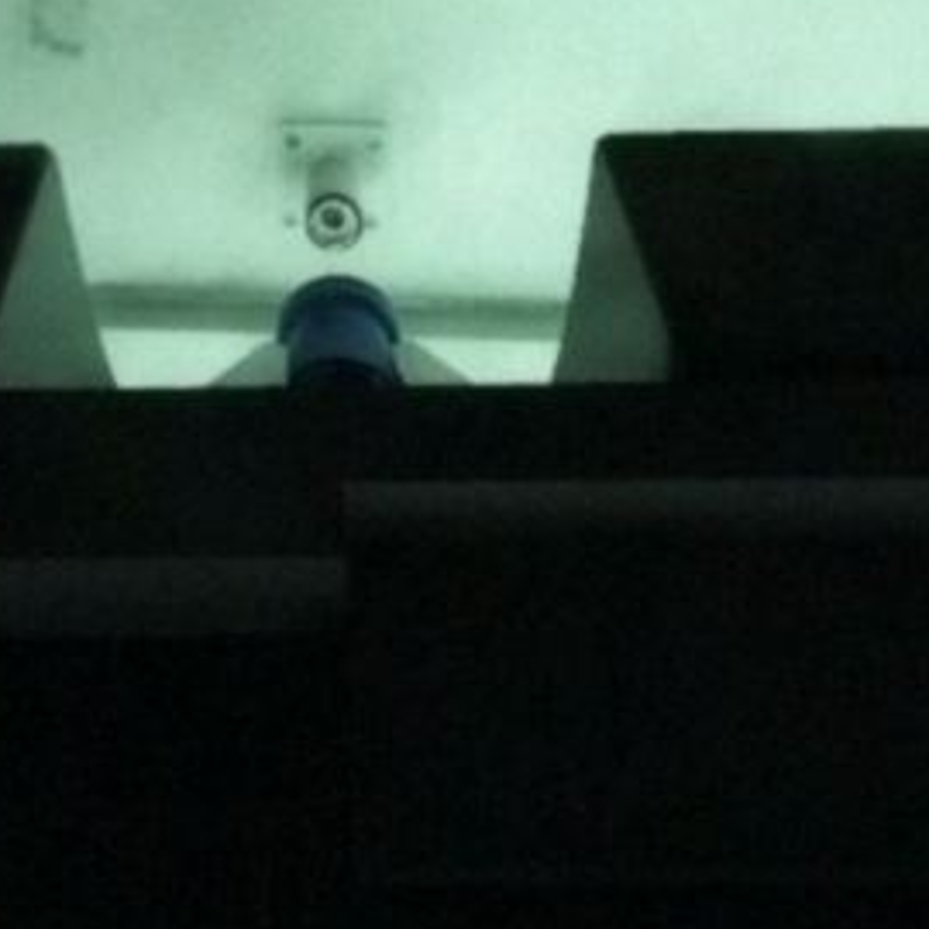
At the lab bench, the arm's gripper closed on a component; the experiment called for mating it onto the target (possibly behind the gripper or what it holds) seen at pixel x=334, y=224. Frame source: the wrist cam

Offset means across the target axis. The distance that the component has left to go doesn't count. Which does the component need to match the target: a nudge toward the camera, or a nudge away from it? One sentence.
It needs a nudge away from the camera.

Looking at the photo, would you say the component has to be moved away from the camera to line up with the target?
Yes

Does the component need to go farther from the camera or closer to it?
Farther from the camera, by 4.0 mm.

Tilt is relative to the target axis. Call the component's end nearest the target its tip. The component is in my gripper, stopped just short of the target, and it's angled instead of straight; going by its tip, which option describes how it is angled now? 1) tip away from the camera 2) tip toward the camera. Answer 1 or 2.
2

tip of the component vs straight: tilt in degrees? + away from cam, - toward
-5°
